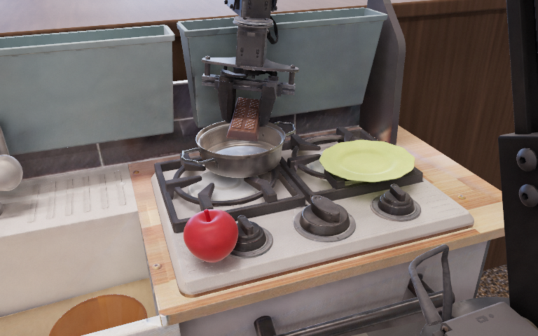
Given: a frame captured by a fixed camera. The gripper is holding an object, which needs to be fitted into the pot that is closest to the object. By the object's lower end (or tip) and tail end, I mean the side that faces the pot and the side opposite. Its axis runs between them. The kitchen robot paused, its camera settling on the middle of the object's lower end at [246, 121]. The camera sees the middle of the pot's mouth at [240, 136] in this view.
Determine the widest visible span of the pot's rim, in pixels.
87

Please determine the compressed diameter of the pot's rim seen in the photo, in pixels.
36

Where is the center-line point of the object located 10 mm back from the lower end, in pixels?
[246, 114]

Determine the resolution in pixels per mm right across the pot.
0.9

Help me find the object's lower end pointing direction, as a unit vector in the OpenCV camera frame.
[-0.06, 0.75, 0.65]

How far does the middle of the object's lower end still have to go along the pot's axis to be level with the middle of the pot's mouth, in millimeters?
13 mm

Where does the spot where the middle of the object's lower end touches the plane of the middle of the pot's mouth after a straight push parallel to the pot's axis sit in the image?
[246, 132]

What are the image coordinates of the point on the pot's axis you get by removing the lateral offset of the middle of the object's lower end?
[240, 125]

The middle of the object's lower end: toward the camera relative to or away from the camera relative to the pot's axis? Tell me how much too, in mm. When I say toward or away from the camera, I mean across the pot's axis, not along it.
Hard to tell from this view: probably between 0 mm and 12 mm away. I'd look again from closer, or from another side.

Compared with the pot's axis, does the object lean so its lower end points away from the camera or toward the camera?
Away

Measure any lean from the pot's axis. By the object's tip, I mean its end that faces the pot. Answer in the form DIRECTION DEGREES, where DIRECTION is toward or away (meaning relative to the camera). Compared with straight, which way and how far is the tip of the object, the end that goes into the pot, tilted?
away 13

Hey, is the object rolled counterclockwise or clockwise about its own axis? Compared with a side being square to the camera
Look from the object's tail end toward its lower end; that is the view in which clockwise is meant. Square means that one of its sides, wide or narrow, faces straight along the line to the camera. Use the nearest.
Clockwise

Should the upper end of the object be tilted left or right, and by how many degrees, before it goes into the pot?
Left, 3 degrees

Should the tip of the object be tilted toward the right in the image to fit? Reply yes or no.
yes
